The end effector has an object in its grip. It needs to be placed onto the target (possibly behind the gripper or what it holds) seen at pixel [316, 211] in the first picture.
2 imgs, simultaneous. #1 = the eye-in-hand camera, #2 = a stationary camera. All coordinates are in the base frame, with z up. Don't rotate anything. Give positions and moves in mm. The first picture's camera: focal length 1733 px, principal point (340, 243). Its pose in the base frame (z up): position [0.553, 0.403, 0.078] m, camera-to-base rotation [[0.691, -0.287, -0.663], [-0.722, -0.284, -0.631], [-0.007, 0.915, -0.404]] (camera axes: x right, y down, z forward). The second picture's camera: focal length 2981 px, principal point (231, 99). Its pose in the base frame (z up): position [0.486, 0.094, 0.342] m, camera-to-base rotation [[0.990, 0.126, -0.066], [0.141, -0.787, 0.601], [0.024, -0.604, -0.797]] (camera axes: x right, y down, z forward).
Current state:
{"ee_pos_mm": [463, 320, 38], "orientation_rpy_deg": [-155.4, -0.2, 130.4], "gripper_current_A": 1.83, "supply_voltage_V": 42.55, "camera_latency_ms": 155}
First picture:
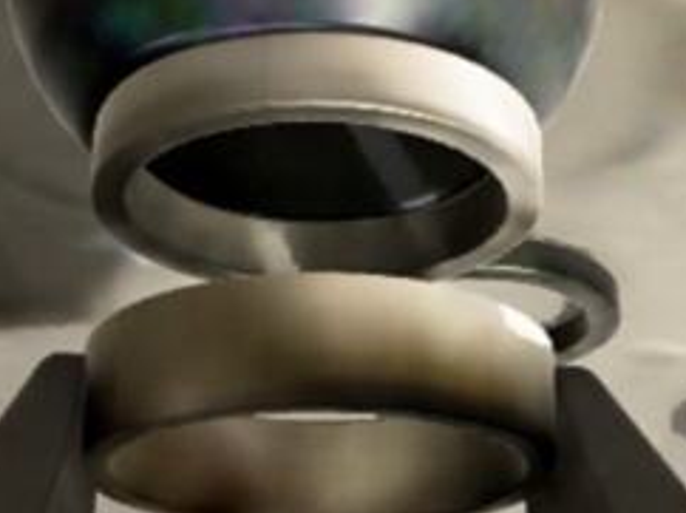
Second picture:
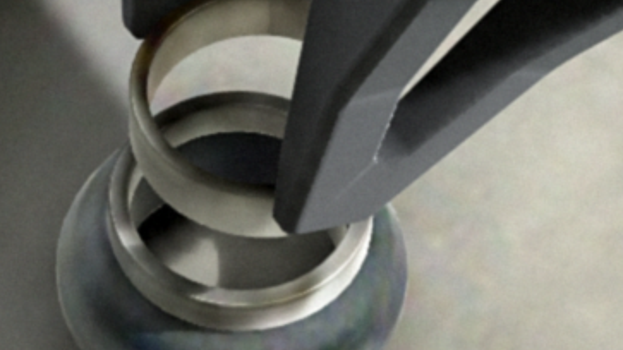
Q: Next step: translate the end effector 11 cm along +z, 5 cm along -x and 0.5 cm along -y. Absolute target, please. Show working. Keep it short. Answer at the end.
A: Now at [463, 320, 38]
Move by [-50, -5, 110]
x: 463 - 50 = 413
y: 320 - 5 = 315
z: 38 + 110 = 148
Final answer: [413, 315, 148]
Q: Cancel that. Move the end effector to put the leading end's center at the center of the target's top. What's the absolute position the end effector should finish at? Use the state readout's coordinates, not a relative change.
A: [461, 318, 25]
